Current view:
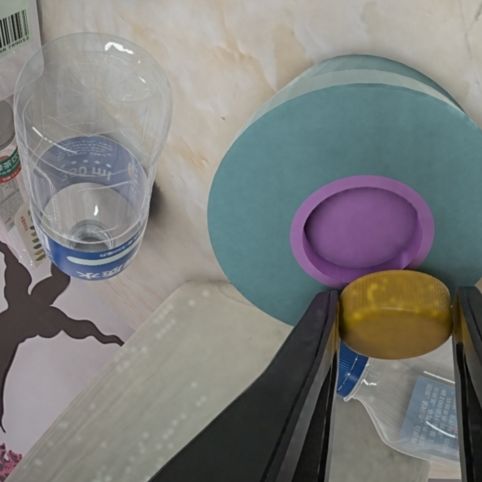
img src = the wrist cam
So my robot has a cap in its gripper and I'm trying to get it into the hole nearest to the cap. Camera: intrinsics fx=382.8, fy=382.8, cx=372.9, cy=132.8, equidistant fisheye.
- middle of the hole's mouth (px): (363, 239)
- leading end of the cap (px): (394, 303)
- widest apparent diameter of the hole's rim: 121 px
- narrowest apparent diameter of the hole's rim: 96 px
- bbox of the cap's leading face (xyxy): [339, 269, 449, 329]
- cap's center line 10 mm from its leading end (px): (396, 334)
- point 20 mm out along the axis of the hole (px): (371, 294)
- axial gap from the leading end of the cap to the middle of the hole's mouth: 6.3 mm
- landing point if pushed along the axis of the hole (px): (391, 287)
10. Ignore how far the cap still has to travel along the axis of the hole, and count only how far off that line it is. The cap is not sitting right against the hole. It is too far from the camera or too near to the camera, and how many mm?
Too far from the camera, by 18.8 mm.
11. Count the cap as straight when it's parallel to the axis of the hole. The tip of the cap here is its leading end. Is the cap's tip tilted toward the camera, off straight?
Yes.
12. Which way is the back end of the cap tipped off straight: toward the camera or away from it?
The back end is tipped away from the camera.
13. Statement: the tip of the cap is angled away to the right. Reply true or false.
true
